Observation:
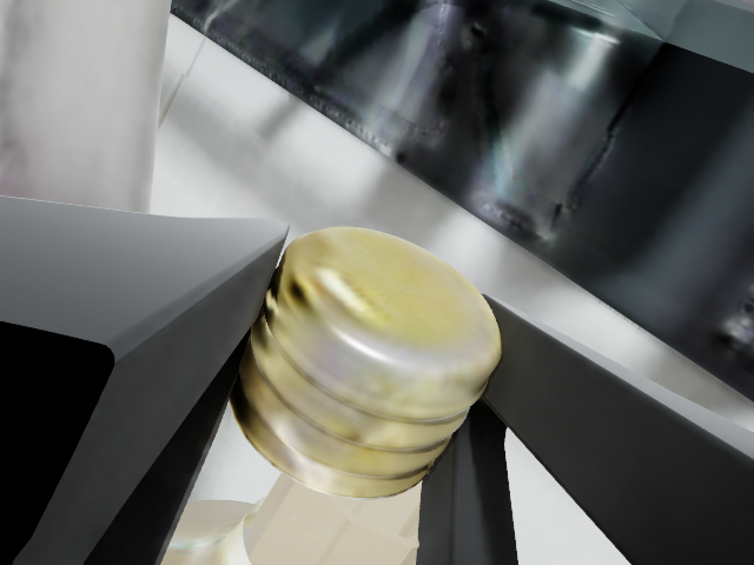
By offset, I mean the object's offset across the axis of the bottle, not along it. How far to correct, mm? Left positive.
-8.7 mm
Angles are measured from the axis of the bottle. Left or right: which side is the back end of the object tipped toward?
Left
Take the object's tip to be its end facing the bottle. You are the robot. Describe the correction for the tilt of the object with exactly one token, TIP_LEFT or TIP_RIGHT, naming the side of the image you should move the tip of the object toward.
TIP_LEFT
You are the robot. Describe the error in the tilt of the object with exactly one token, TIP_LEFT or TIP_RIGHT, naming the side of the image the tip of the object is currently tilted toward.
TIP_RIGHT
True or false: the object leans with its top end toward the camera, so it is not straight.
True
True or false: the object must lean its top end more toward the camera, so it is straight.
False
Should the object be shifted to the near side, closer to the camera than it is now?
No
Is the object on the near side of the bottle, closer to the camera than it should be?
Yes
